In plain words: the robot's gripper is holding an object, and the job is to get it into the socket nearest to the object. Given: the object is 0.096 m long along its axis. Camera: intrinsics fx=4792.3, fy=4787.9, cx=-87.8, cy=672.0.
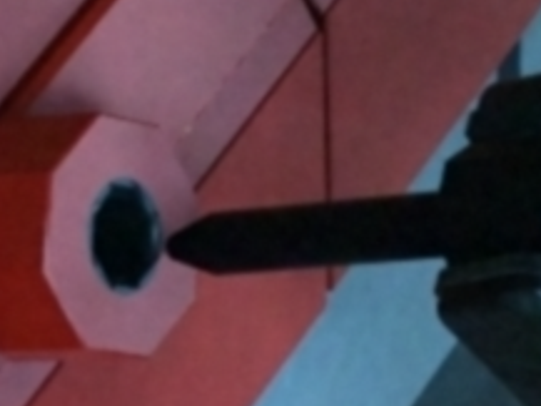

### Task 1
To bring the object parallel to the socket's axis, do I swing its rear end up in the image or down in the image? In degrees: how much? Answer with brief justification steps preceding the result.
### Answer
Leading end at (173, 247)
30 mm back along its center line: (405, 227)
If it were straight, that would be at (435, 236)
The difference has a component of 10.5 px up in the image
At about 11.31 px/mm, that's 10.5 / 11.31 = 0.9 mm
Its rear end leans asin(0.9 / 30) = 2° that way, so its leading end points down in the image
Final answer: Down, 2°

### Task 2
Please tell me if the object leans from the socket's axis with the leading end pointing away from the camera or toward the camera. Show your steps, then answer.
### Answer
Leading end at (173, 247)
30 mm back along its center line: (405, 227)
If it were straight, that would be at (435, 236)
The difference has a component of 27.0 px toward the camera
At about 6.66 px/mm, that's 27.0 / 6.66 = 4.1 mm
Its rear end leans asin(4.1 / 30) = 8° that way, so its leading end points away from the camera
Final answer: Away

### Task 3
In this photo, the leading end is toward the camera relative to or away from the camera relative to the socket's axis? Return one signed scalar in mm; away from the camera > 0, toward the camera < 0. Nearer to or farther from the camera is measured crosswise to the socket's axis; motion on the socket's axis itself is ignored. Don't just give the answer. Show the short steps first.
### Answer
Leading end at (173, 247), socket at (124, 236)
Gap along the axis ≈ 2.3 mm
Pushed straight in, it lands at (154, 248)
Its miss has a component of 29.2 px away from the camera
Scale that way ≈ 6.81 px/mm
Offset = 29.2 / 6.81 = 4.3 mm
Final answer: 4.3
